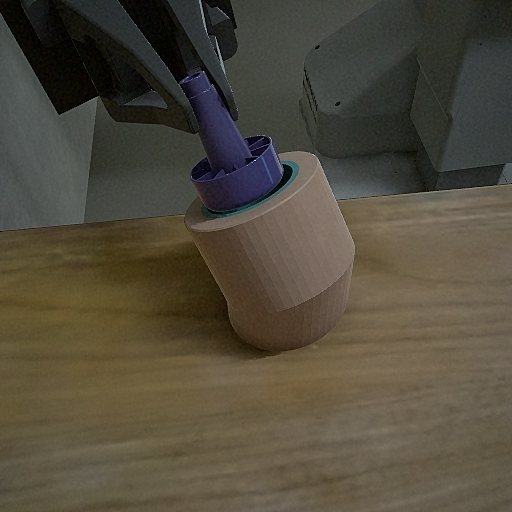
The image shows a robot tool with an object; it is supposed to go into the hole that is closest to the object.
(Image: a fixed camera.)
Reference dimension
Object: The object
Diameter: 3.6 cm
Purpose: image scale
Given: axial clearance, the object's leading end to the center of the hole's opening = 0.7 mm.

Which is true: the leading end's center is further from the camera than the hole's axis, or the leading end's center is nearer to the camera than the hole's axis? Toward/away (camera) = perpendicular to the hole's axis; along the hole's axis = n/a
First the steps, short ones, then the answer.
Leading end at (245, 190), hole at (249, 188)
Gap along the axis ≈ 0.7 mm
Pushed straight in, it lands at (246, 191)
Its miss has a component of 1.8 px nearer to the camera
Scale that way ≈ 0.83 px/mm
Offset = 1.8 / 0.83 = 2.2 mm
=> Nearer
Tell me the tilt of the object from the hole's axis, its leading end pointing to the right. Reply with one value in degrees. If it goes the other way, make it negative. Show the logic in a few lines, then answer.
Leading end at (245, 190)
30 mm back along its center line: (214, 124)
If it were straight, that would be at (213, 124)
The difference has a component of 0.8 px to the right
At about 2.58 px/mm, that's 0.8 / 2.58 = 0.3 mm
Its tail end leans asin(0.3 / 30) = 1° that way, so its leading end points to the left
=> -1
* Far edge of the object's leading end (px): (239, 177)
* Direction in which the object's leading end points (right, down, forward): [0.40, 0.80, 0.44]
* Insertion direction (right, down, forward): [0.41, 0.81, 0.43]
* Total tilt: 1°
